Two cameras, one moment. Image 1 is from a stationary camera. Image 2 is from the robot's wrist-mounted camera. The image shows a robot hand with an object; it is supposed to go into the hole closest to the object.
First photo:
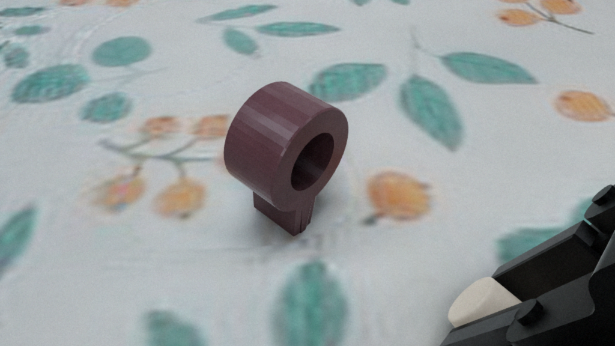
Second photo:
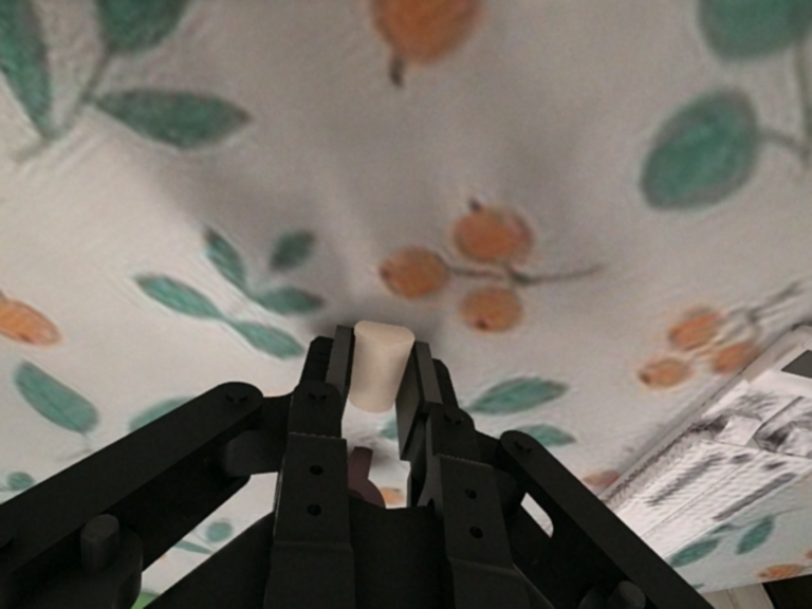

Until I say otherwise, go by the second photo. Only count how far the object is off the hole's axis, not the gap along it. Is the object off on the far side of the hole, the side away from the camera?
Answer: Yes
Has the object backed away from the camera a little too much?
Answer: Yes
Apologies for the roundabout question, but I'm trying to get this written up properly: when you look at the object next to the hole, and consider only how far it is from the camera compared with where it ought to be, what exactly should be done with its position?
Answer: Move it closer to the camera
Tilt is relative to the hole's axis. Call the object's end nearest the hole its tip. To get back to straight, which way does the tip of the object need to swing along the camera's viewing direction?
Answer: Away from the camera
